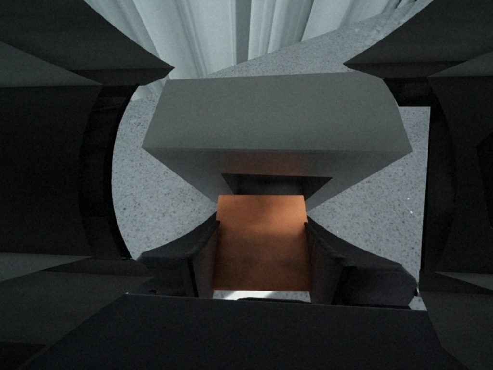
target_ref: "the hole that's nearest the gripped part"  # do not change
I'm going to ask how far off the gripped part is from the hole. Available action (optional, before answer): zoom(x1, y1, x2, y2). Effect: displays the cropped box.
zoom(130, 120, 380, 370)
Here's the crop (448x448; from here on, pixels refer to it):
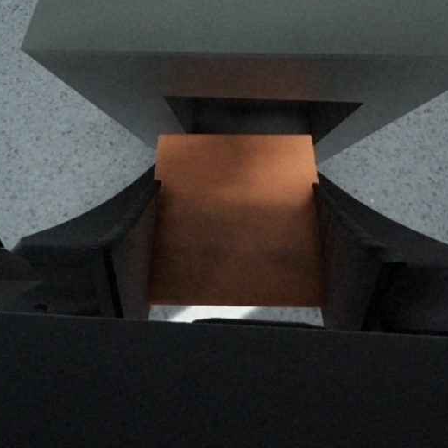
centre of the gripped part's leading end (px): (230, 154)
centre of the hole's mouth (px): (253, 127)
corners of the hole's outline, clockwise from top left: (162, 95), (365, 102), (310, 148), (191, 141)
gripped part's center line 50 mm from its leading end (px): (232, 266)
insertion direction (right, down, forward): [0.08, -0.94, 0.33]
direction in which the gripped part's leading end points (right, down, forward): [0.01, -0.91, 0.41]
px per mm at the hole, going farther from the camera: 0.7
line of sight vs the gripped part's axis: 74°
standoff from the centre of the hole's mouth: 7.8 mm
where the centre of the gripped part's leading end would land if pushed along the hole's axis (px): (231, 139)

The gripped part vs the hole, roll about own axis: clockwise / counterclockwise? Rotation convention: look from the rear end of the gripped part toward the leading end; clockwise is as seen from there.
clockwise

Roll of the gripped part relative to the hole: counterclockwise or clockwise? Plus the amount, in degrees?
clockwise, 4°

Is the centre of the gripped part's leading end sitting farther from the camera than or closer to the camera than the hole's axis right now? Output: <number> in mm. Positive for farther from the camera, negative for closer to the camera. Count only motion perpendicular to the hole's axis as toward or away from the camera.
21.4

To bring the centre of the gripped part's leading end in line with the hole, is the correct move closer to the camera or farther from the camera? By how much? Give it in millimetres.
closer, 21.4 mm

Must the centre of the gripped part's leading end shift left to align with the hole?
no

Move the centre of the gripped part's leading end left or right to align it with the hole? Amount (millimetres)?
right, 10.2 mm

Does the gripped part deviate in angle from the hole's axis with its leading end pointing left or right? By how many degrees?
left, 4°

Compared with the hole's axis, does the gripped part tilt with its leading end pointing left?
yes

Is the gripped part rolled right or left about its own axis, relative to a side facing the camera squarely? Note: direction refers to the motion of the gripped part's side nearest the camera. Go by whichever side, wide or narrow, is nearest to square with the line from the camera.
right

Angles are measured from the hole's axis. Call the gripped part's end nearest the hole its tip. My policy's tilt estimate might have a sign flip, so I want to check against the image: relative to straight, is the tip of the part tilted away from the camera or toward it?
The tip is tilted away from the camera.

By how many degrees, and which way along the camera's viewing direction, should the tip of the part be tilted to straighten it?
4° toward the camera
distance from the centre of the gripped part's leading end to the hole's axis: 23.7 mm
